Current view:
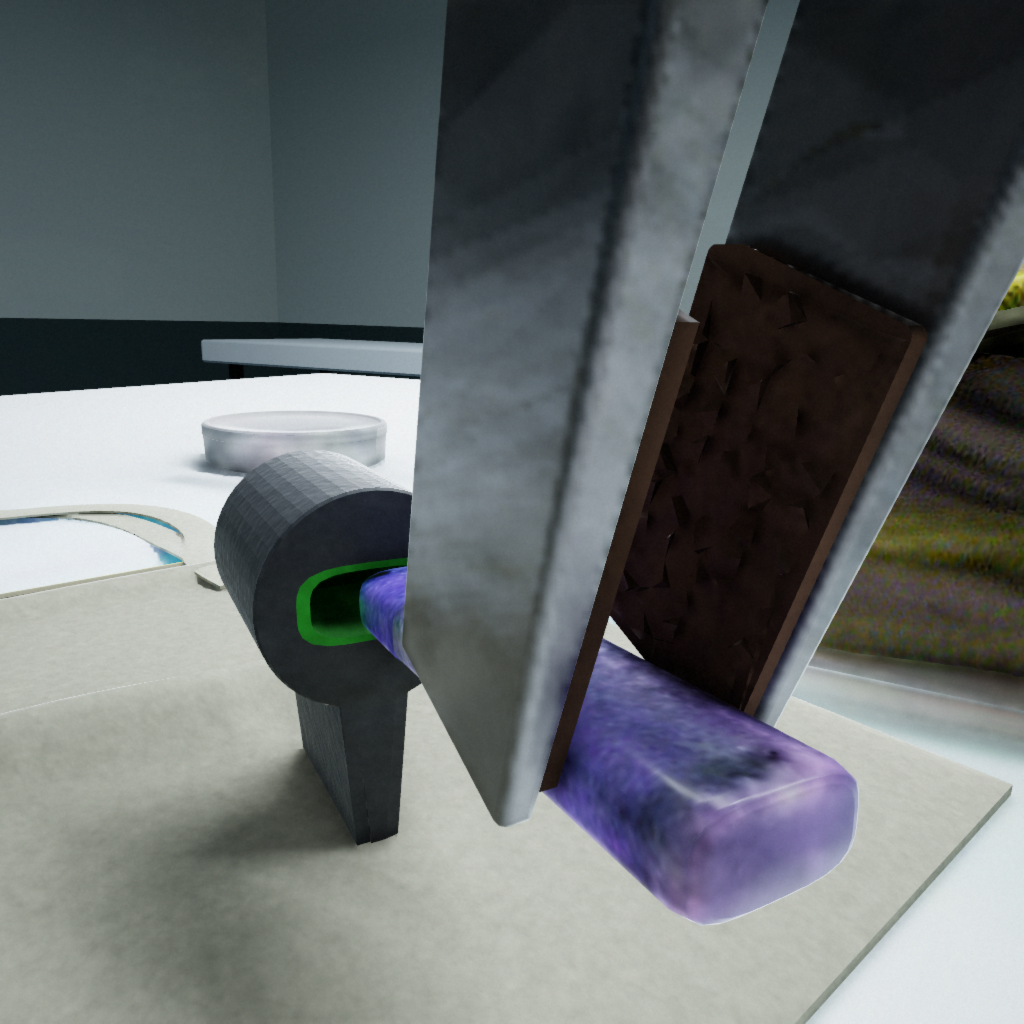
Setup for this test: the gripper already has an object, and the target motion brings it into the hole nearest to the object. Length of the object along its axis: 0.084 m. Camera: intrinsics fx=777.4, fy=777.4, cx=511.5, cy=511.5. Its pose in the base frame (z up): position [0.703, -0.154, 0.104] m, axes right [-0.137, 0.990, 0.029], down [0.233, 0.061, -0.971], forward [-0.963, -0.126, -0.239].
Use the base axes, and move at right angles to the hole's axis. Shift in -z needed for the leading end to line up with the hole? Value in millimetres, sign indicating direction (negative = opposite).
1.7

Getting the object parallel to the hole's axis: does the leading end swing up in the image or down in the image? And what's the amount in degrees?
Up, 3.7°

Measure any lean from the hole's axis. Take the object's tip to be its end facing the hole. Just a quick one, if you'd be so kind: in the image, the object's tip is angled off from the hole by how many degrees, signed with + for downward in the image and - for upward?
+3.7°

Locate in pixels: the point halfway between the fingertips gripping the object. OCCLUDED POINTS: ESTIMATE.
(581, 689)

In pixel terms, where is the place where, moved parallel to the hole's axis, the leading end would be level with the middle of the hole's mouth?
(405, 587)

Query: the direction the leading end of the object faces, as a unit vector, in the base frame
[-0.81, -0.59, -0.06]

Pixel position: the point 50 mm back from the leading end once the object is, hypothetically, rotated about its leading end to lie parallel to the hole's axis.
(565, 722)

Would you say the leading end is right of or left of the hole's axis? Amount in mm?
Right, 6.0 mm

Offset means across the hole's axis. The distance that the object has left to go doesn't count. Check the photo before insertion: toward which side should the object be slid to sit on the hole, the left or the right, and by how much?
The left, 6.0 mm

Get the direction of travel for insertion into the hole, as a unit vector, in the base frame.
[-0.80, -0.59, 0.00]

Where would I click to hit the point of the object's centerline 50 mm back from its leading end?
(564, 697)

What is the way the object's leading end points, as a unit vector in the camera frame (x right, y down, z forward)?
[-0.48, -0.16, 0.86]

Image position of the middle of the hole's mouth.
(372, 601)

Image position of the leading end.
(411, 592)

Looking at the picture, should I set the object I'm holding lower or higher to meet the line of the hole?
lower

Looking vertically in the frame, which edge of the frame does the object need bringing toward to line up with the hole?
The bottom edge

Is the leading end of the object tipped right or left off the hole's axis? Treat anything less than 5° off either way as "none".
none
